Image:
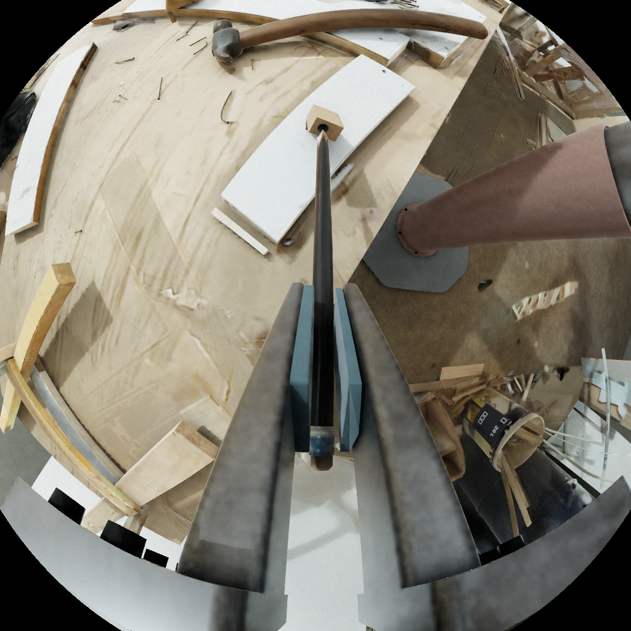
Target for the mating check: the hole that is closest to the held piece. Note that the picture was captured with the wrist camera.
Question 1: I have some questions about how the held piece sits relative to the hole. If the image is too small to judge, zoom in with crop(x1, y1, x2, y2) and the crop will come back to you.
crop(270, 80, 370, 180)
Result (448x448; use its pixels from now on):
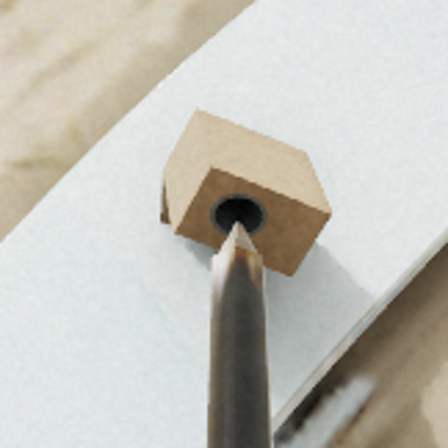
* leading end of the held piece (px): [238, 223]
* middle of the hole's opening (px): [238, 216]
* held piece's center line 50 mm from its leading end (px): [239, 394]
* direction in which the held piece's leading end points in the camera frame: [0.02, -0.92, 0.39]
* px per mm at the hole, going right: 6.6
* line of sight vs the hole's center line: 26 degrees
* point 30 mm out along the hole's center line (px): [262, 305]
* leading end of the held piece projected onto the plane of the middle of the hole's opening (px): [237, 220]
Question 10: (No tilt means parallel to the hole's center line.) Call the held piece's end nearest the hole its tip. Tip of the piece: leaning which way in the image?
Right
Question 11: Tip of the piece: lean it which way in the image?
Left
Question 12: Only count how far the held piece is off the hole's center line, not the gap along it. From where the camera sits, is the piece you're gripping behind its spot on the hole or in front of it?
Behind
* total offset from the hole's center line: 1 mm
